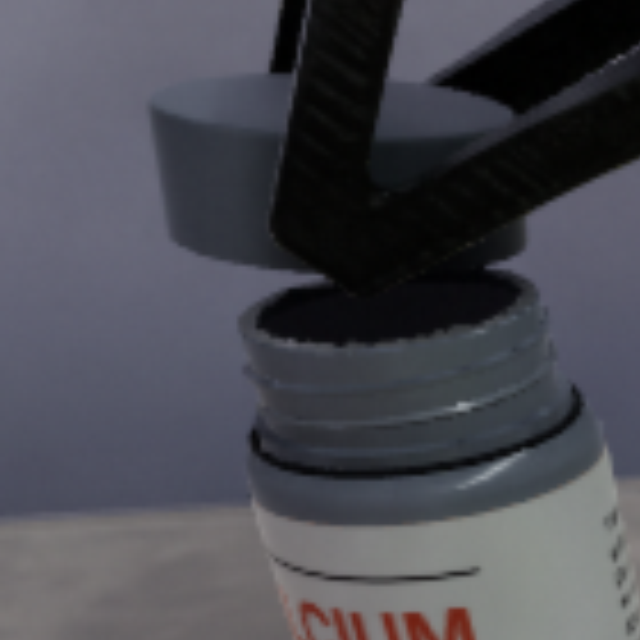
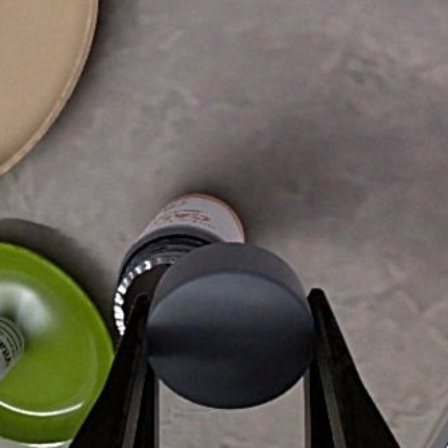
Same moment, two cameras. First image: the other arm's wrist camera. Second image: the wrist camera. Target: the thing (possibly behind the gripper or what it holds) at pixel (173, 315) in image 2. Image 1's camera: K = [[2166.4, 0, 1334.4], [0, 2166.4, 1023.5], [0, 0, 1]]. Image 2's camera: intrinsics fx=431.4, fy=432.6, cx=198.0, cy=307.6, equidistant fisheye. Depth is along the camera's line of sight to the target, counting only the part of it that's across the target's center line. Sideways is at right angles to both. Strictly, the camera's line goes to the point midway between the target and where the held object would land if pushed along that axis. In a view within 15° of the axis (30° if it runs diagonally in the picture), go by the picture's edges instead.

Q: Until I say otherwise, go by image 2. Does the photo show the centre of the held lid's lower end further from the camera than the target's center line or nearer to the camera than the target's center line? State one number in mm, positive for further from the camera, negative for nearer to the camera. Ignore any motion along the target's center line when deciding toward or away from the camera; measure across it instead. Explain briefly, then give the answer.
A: Image 2: leading end at (230, 314), target at (173, 315)
Image 1: leading end at (352, 234), target at (390, 303)
Let g be the gap along the axis, d the offset away from image 2's camera, and s the offset to the right in image 2
s ≈ 17.8 mm
In image 2 it looks -5.5 mm out along the axis: 0.43 g + 0.89 d - 0.13 s = -5.5
In image 1 it looks 10.1 mm out along the axis: 0.97 g - 0.05 d + 0.26 s = 10.1
Solving: g = 5.3 mm, d = -6.2 mm
=> -6.2

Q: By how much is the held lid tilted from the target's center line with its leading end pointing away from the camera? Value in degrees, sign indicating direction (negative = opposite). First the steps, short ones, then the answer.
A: If it were straight, the held lid would be seen about 24° from end-on
It's seen about 32° from end-on
Its rear end leans 32 - 24 = 8° further from the camera, so its leading end points nearer to the camera
=> -8

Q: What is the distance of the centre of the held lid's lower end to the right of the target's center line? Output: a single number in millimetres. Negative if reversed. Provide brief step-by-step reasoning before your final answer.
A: Leading end at (230, 314), target at (173, 315)
Gap along the axis ≈ 5.4 mm
Pushed straight on, it lands at (230, 307)
Its miss has a component of 54.2 px to the right
Scale that way ≈ 3.05 px/mm
Offset = 54.2 / 3.05 = 17.8 mm
=> 17.8
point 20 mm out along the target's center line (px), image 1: (352, 157)
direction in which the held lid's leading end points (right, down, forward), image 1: [-0.11, 0.85, 0.52]
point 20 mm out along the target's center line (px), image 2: (165, 343)
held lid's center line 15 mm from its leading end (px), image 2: (230, 342)
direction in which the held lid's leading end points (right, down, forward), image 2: [0.06, -0.52, 0.85]
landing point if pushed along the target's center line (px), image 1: (362, 271)
